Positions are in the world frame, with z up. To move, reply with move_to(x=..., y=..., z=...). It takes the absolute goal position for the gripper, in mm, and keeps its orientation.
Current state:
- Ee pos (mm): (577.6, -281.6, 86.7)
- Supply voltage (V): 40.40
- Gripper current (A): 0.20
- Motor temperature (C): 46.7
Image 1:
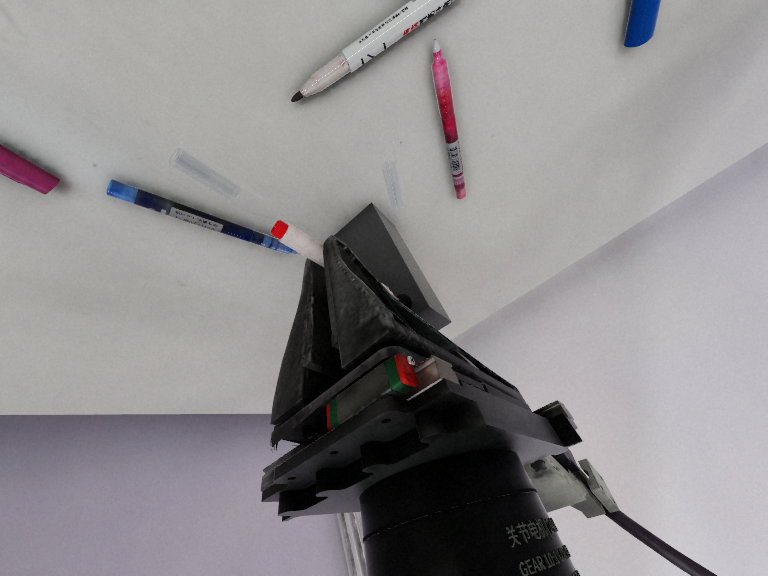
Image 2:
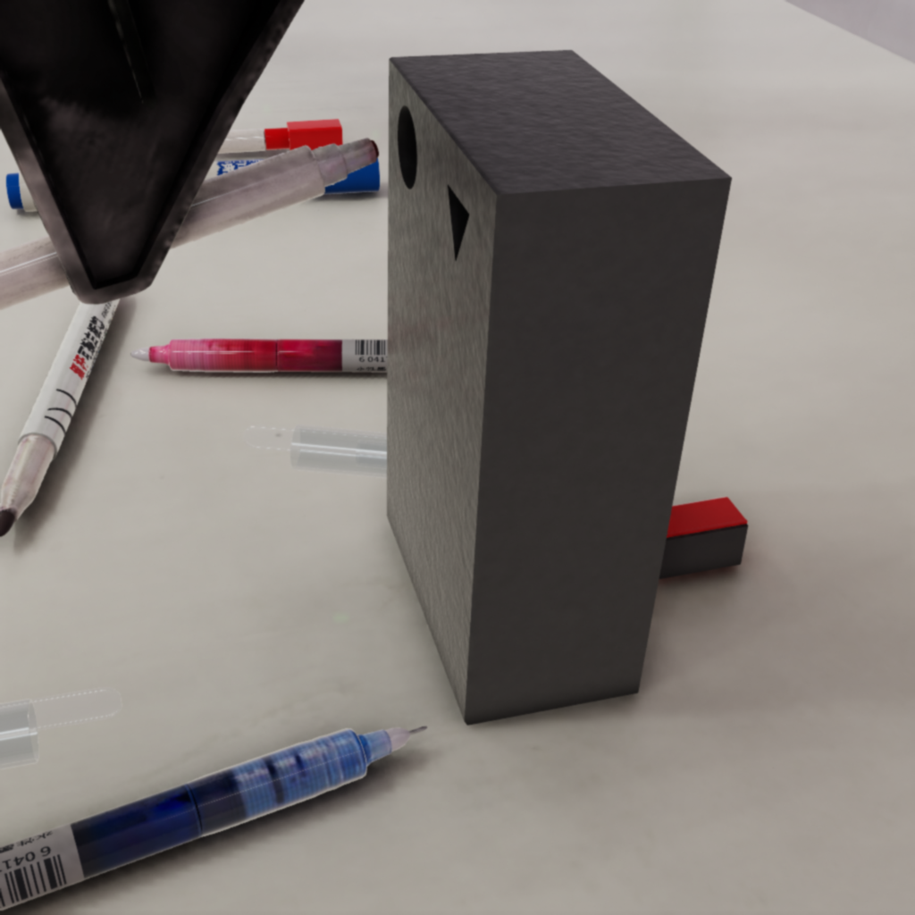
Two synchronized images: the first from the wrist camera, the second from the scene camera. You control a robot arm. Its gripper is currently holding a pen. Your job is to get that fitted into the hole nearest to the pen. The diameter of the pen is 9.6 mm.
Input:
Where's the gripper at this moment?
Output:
(577.6, -281.6, 86.7)
